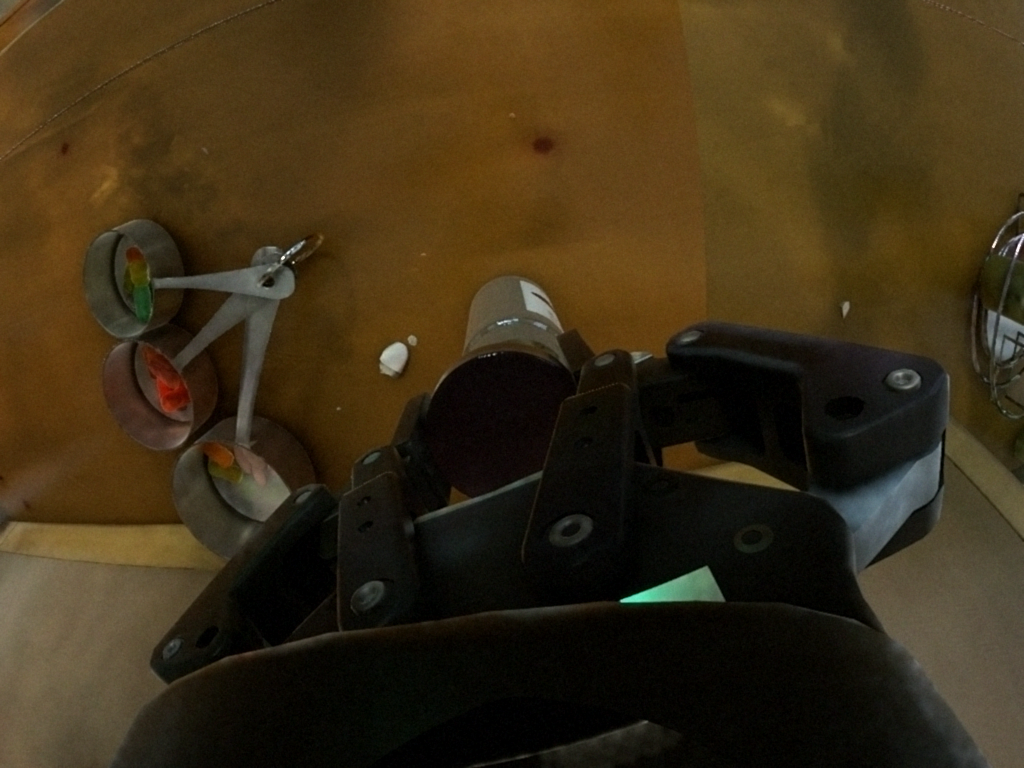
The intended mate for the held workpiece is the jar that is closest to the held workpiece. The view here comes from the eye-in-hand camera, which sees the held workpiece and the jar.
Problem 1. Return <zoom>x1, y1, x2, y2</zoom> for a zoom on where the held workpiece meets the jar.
<zoom>340, 280, 610, 550</zoom>
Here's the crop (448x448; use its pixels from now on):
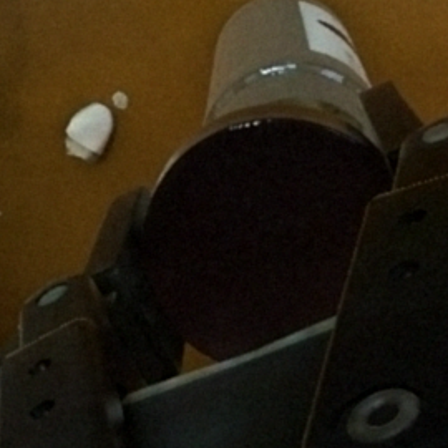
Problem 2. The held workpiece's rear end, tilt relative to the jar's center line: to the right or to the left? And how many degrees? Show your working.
Leading end at (278, 230)
10 mm back along its center line: (278, 251)
If it were straight, that would be at (280, 260)
The difference has a component of 1.0 px to the left
At about 6.28 px/mm, that's 1.0 / 6.28 = 0.2 mm
Its rear end leans asin(0.2 / 10) = 1° that way, so its leading end points to the right
Answer: 1° left
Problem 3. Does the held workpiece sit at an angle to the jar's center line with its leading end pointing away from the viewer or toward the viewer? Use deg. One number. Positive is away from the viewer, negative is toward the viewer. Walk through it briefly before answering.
If it were straight, the held workpiece would be seen about 28° from end-on
It's seen about 20° from end-on
Its rear end leans 28 - 20 = 8° toward the viewer, so its leading end points away from the viewer
Answer: 8
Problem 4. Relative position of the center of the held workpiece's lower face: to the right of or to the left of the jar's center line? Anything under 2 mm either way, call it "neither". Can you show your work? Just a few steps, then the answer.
Leading end at (278, 230), jar at (297, 176)
Gap along the axis ≈ 29.9 mm
Pushed straight on, it lands at (274, 160)
Its miss has a component of 21.4 px to the left
Scale that way ≈ 4.88 px/mm
Offset = 21.4 / 4.88 = 4.4 mm
Answer: left
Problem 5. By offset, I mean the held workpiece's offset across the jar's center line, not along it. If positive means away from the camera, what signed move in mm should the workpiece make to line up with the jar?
+4.0 mm
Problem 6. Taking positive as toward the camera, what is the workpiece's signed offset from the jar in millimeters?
+4.0 mm
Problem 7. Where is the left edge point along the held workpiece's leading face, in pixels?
(151, 240)
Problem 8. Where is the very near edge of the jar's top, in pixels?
(290, 86)
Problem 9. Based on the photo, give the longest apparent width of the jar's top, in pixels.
187
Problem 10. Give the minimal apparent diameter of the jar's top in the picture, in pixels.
167
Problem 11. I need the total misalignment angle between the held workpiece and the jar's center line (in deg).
9
